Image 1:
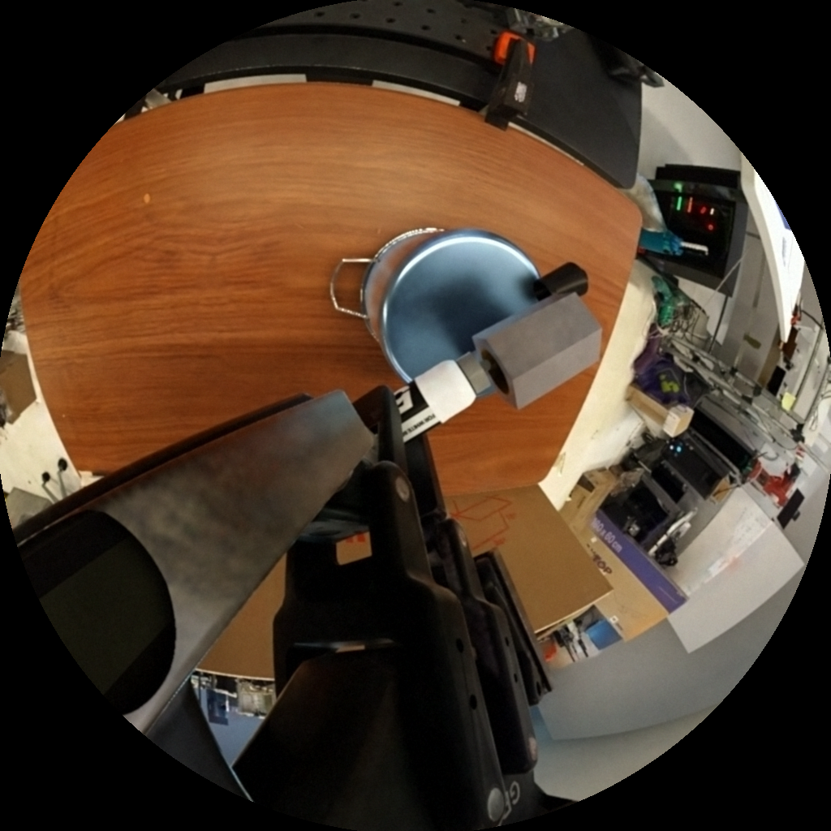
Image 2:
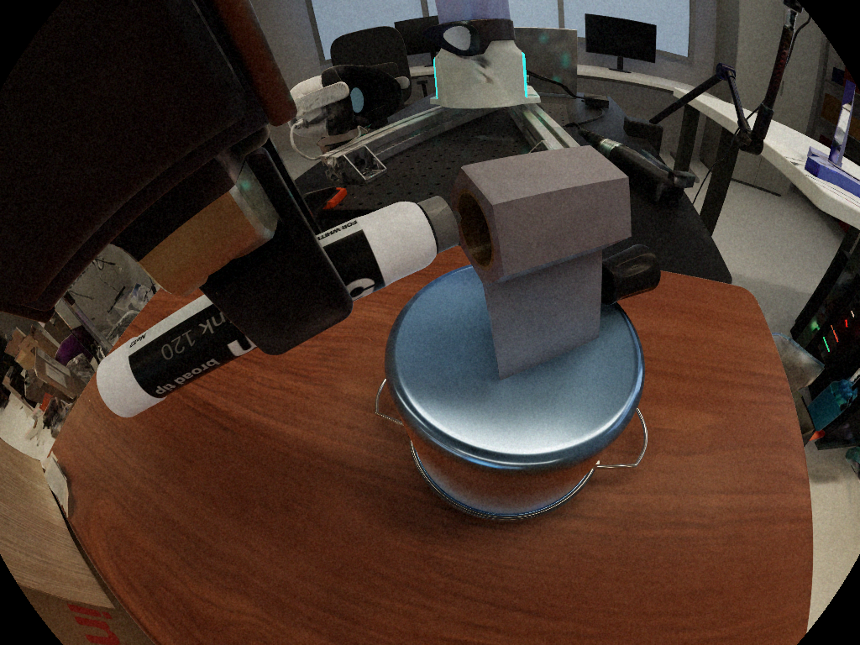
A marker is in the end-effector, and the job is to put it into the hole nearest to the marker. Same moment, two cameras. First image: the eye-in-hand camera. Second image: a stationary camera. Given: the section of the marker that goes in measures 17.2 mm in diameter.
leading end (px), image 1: (489, 362)
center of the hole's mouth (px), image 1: (494, 371)
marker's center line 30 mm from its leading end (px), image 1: (412, 410)
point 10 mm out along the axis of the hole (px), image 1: (469, 385)
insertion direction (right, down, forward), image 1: [0.87, -0.49, -0.06]
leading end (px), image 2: (460, 215)
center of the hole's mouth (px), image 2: (474, 230)
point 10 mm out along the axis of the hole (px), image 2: (433, 241)
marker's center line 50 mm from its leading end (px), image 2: (265, 302)
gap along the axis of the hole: 1.0 mm
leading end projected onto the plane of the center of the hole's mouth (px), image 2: (464, 214)
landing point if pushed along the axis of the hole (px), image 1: (492, 361)

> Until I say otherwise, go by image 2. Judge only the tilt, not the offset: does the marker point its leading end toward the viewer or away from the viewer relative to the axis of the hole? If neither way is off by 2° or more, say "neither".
away

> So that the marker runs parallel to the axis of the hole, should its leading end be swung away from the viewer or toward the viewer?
toward

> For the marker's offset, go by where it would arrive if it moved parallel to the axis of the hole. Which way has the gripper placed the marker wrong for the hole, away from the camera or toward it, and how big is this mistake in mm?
Away from the camera, 3.7 mm.

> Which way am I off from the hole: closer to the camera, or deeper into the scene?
Deeper into the scene.

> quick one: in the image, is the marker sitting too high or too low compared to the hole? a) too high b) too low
a

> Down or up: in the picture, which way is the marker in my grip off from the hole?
up

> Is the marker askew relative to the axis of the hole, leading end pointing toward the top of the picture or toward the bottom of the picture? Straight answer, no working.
up

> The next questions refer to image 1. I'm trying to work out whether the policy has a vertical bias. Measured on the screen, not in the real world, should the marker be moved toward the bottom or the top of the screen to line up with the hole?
Bottom
